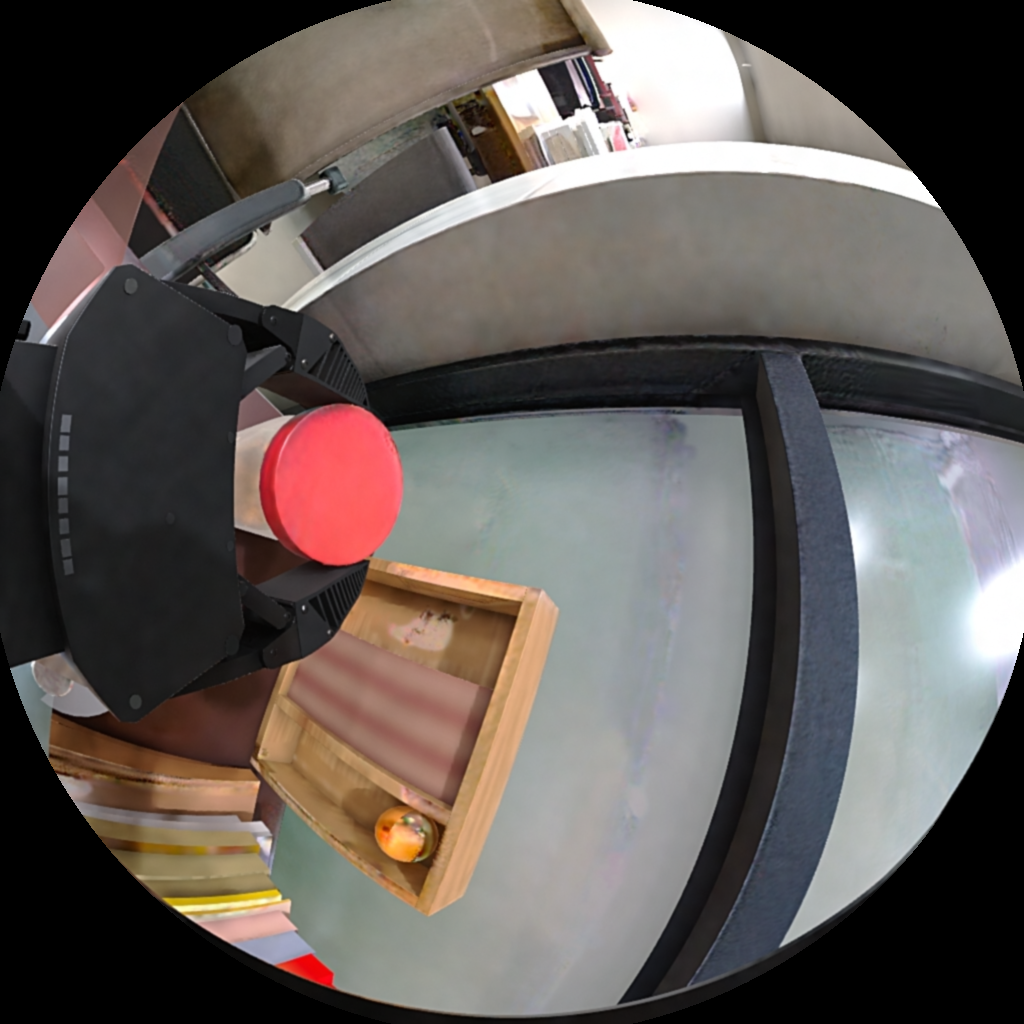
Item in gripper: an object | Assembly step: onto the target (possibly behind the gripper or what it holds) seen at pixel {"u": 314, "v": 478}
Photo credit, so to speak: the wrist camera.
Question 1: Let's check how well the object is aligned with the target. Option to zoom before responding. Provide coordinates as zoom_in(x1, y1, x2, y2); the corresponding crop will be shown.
zoom_in(180, 380, 440, 640)
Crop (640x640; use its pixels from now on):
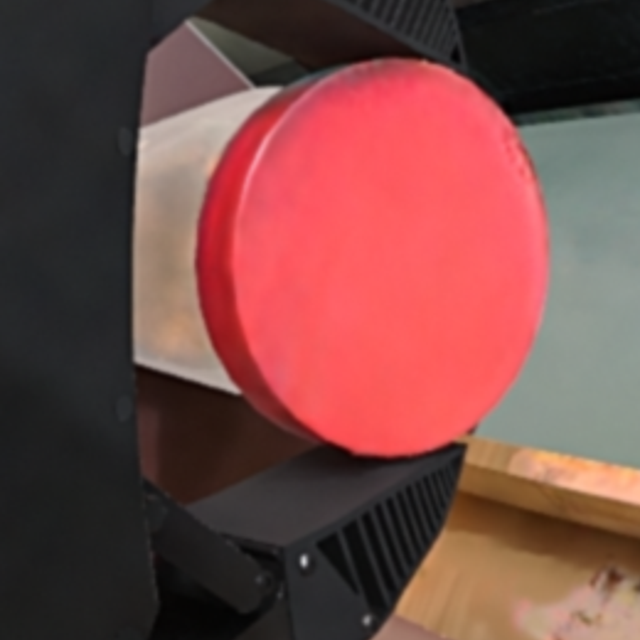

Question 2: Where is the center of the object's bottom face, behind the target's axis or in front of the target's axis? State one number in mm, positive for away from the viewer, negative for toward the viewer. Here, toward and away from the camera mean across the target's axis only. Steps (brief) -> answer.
Leading end at (365, 257), target at (329, 241)
Gap along the axis ≈ 20.3 mm
Pushed straight on, it lands at (314, 256)
Its miss has a component of 15.5 px toward the viewer
Scale that way ≈ 3.96 px/mm
Offset = 15.5 / 3.96 = 3.9 mm
Answer: -3.9

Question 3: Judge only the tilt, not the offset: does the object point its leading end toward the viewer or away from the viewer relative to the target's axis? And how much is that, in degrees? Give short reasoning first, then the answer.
Leading end at (365, 257)
10 mm back along its center line: (393, 257)
If it were straight, that would be at (394, 257)
The difference has a component of 0.4 px toward the viewer
At about 4.35 px/mm, that's 0.4 / 4.35 = 0.1 mm
Its rear end leans asin(0.1 / 10) = 1° that way, so its leading end points away from the viewer
Answer: away, 1 degree
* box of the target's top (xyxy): [194, 89, 444, 393]
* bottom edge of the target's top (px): (332, 395)
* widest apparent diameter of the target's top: 305 px
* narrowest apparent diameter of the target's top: 249 px
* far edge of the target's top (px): (446, 241)
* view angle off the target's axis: 31 degrees
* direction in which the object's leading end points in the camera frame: [-0.88, -0.06, 0.47]
